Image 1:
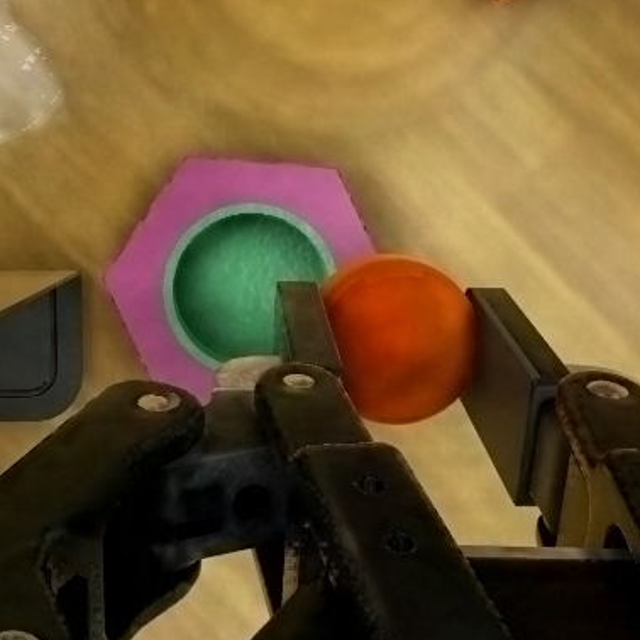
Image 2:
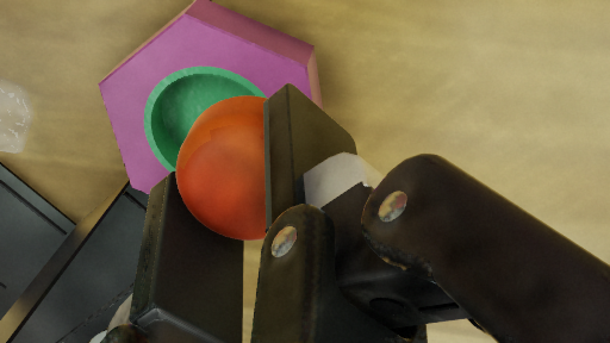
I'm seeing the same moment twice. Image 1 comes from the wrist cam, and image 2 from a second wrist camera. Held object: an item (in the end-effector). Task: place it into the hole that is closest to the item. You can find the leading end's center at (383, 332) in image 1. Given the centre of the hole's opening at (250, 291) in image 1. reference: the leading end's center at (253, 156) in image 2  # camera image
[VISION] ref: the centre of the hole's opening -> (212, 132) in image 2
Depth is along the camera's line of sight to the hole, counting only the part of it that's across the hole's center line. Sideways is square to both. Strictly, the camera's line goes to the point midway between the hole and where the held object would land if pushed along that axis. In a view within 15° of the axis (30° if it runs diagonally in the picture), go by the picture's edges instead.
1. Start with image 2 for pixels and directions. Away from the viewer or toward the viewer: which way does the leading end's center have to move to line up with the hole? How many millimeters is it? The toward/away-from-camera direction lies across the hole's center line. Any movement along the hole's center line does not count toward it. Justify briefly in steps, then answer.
Leading end at (253, 156), hole at (212, 132)
Gap along the axis ≈ 34.8 mm
Pushed straight in, it lands at (279, 91)
Its miss has a component of 66.3 px toward the viewer
Scale that way ≈ 3.21 px/mm
Offset = 66.3 / 3.21 = 20.7 mm
So: 20.7 mm away
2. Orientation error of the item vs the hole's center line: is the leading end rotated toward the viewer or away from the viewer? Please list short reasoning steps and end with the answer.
If it were straight, the item would be seen about 32° from end-on
It's seen about 30° from end-on
Its tail end leans 32 - 30 = 2° toward the viewer, so its leading end points away from the viewer
So: Away
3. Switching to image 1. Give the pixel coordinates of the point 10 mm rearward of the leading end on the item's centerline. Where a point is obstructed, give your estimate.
(396, 342)
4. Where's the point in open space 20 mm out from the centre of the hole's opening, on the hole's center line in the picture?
(254, 303)
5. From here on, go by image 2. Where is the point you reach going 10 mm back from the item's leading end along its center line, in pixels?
(245, 179)
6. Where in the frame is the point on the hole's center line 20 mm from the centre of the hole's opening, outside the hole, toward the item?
(192, 169)
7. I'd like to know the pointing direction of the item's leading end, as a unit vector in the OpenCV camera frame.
[0.09, -0.50, 0.86]
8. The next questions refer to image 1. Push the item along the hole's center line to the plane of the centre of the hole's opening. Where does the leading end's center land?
(355, 305)
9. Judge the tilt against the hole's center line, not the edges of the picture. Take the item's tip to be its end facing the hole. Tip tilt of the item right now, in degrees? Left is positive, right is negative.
+3°
